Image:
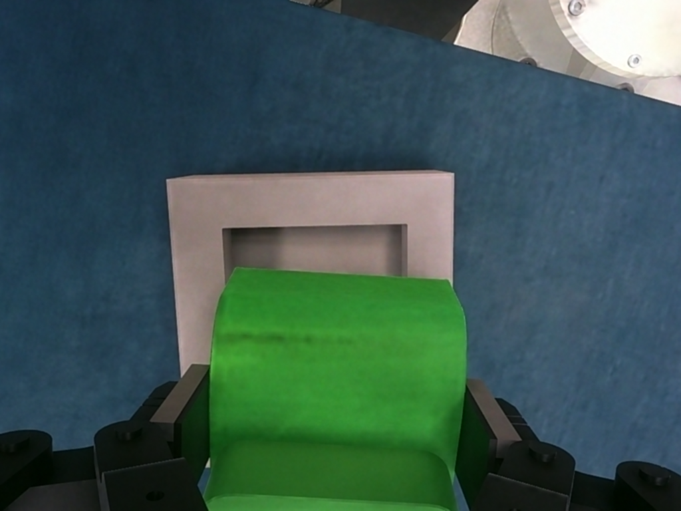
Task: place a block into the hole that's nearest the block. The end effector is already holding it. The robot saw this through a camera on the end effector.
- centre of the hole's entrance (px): (317, 315)
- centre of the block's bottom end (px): (336, 367)
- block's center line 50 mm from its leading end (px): (332, 479)
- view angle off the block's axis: 30°
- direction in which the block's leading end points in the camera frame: [0.01, -0.32, 0.95]
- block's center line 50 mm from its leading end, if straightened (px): (337, 450)
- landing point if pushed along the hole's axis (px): (335, 335)

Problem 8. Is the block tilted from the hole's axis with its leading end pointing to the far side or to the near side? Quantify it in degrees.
near side, 8°

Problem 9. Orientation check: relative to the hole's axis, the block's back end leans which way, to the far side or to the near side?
far side

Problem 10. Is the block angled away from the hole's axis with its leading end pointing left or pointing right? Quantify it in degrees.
right, 1°

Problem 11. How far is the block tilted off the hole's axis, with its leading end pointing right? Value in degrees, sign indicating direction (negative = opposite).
1

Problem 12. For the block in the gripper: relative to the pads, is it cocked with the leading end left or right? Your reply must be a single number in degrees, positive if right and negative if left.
0

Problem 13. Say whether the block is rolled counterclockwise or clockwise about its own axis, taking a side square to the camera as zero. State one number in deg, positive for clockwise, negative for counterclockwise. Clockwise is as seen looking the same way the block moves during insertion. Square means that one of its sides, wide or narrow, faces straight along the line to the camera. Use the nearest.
2

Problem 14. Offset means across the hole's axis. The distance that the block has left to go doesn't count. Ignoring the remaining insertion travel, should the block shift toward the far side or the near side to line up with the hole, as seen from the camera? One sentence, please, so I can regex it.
It should shift toward the near side.

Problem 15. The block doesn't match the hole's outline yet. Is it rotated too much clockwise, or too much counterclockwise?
It's rotated too much clockwise.

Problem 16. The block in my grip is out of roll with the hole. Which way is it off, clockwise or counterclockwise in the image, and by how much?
Clockwise, by 5°.
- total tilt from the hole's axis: 8°
